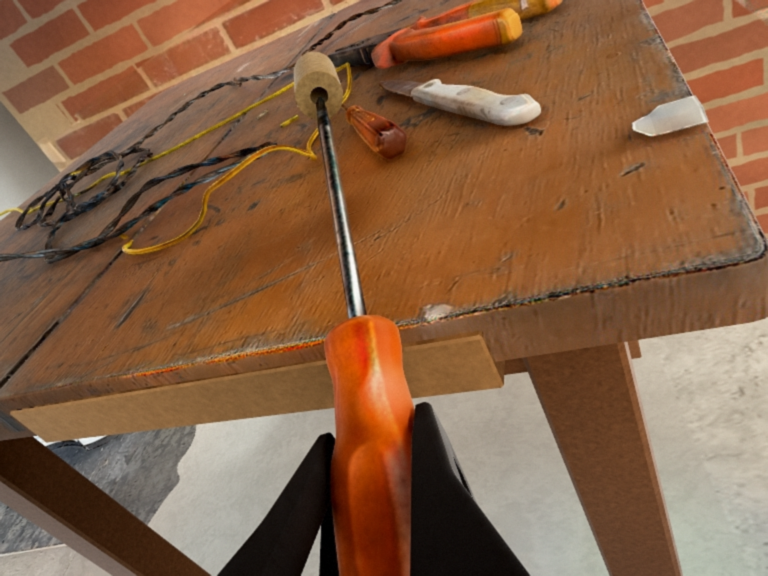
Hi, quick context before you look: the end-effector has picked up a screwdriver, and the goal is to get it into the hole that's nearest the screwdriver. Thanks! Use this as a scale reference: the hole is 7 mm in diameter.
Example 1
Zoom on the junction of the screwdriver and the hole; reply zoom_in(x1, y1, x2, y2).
zoom_in(270, 60, 370, 160)
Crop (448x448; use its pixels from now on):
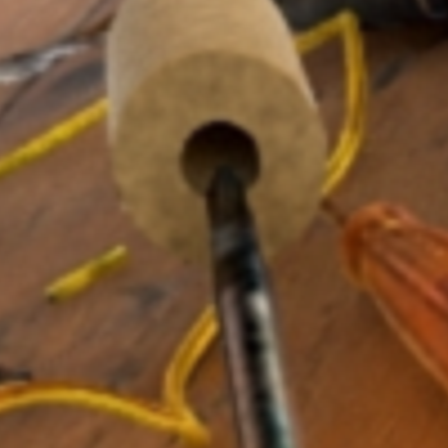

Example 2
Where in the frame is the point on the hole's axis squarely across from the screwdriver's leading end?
(221, 166)

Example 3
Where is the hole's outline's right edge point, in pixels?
(261, 160)

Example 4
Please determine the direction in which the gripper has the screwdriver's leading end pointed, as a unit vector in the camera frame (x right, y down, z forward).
[-0.17, -0.81, 0.56]

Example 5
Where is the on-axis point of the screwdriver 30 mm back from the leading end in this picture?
(264, 400)

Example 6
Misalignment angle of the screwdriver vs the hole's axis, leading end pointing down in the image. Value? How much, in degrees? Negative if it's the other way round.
-22

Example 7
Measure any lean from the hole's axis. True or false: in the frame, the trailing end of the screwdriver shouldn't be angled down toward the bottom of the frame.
True

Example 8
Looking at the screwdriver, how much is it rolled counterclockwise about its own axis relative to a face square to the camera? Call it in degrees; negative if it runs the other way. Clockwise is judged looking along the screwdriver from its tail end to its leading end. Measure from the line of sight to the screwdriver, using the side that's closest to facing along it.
7

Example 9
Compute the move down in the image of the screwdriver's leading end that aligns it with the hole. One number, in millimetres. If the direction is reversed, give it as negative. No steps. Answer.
0

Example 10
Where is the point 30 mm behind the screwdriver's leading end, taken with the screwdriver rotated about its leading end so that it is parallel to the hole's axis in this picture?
(243, 266)

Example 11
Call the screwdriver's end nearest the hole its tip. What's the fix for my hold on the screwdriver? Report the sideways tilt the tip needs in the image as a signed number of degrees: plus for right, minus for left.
2°

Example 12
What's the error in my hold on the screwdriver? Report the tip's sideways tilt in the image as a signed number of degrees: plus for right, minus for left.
-2°

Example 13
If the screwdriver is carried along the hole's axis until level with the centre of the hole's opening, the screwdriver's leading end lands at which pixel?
(222, 164)

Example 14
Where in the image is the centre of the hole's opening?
(220, 162)

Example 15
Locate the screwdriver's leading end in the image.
(223, 168)

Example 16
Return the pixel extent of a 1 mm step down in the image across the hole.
11.8

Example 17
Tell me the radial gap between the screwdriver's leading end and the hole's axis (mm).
0 mm
